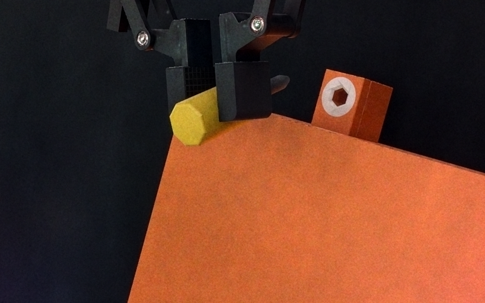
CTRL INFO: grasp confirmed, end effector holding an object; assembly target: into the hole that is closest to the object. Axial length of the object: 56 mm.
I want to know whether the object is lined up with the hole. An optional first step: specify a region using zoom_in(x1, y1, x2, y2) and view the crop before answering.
zoom_in(250, 10, 380, 140)
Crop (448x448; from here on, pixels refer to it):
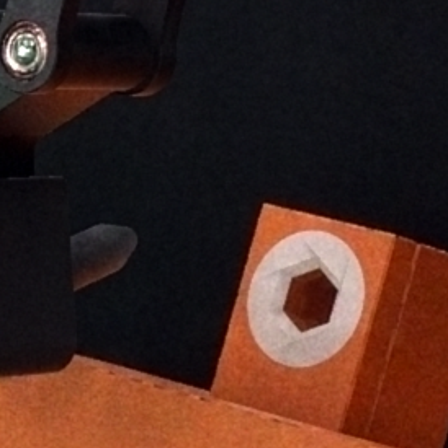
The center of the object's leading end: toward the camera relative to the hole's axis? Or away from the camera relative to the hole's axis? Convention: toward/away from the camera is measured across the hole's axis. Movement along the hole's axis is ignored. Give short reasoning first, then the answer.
Leading end at [129, 237], hole at [305, 298]
Gap along the axis ≈ 30.6 mm
Pushed straight in, it lands at [294, 289]
Its miss has a component of 13.4 px away from the camera
Scale that way ≈ 7.6 px/mm
Offset = 13.4 / 7.6 = 1.8 mm
Answer: away
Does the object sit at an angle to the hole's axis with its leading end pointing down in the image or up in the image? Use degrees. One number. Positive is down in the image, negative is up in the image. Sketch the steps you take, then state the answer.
Leading end at [129, 237]
10 mm back along its center line: [72, 263]
If it were straight, that would be at [70, 219]
The difference has a component of 41.5 px down in the image
At about 10.04 px/mm, that's 41.5 / 10.04 = 4.1 mm
Its rear end leans asin(4.1 / 10) = 24° that way, so its leading end points up in the image
Answer: -24
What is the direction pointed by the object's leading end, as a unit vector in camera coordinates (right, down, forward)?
[0.59, -0.31, 0.74]
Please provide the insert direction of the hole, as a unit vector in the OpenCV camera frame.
[0.62, 0.13, 0.77]
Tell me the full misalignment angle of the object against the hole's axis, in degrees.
25°
